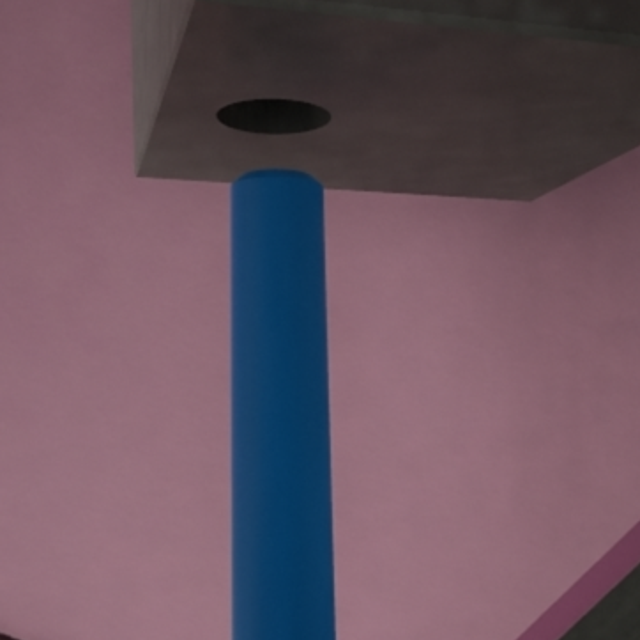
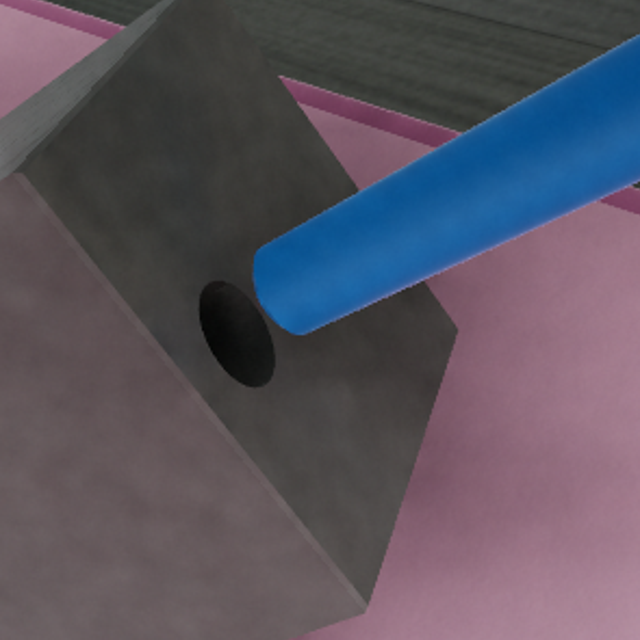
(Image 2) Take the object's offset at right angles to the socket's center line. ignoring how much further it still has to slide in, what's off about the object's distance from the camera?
it's too close

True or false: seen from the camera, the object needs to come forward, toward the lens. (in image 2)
False

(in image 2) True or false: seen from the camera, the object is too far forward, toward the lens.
True

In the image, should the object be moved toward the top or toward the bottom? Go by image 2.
Bottom
